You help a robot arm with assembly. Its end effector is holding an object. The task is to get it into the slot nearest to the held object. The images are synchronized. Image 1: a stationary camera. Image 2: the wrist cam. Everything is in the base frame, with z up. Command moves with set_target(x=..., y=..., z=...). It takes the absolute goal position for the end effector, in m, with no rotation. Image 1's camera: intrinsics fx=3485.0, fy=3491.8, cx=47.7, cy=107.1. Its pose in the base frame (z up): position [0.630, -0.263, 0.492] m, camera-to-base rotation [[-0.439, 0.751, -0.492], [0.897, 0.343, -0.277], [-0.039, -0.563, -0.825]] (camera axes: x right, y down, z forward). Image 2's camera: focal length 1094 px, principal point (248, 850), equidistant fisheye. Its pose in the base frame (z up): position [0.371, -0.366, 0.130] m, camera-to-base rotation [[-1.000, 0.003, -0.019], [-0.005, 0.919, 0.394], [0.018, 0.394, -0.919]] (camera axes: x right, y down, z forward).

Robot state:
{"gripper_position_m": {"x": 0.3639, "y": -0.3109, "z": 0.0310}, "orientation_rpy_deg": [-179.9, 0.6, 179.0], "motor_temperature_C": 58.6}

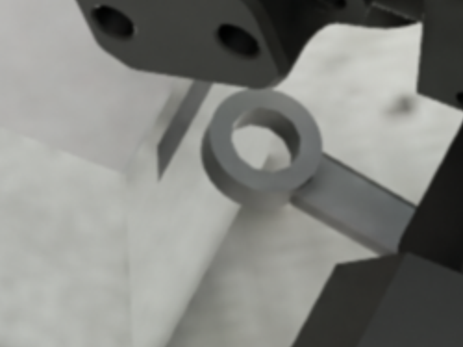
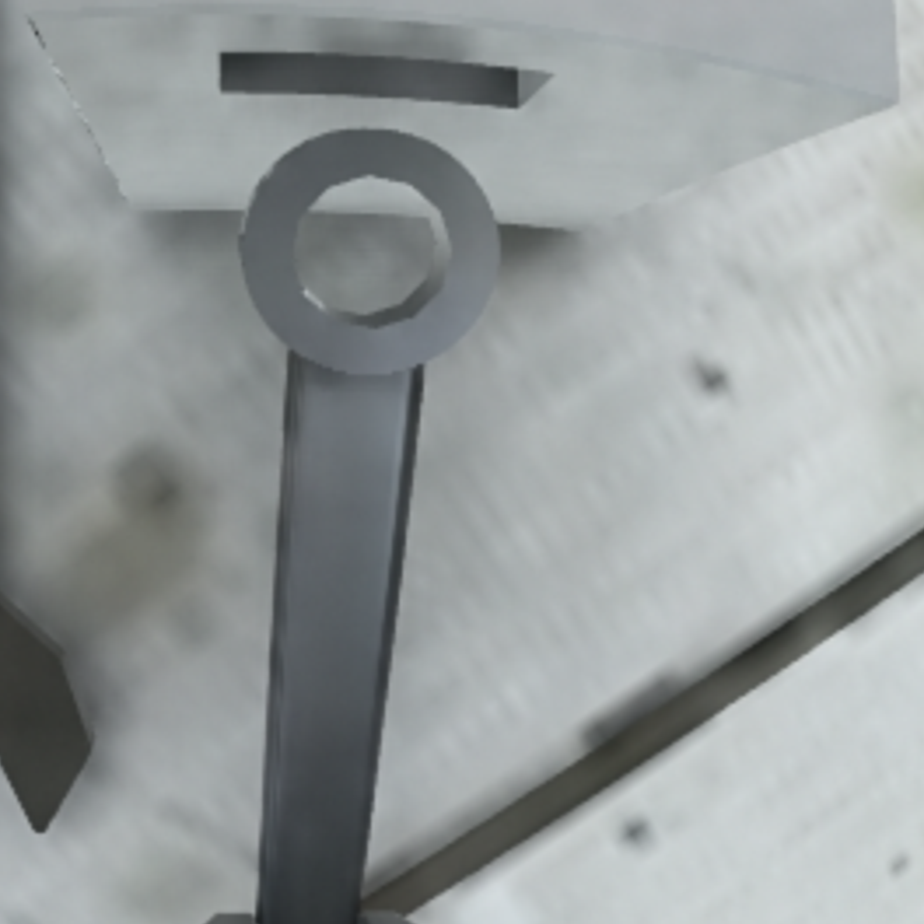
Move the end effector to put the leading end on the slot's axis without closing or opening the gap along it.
set_target(x=0.3635, y=-0.3109, z=0.0309)
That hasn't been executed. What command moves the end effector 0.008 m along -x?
set_target(x=0.3559, y=-0.3109, z=0.0310)
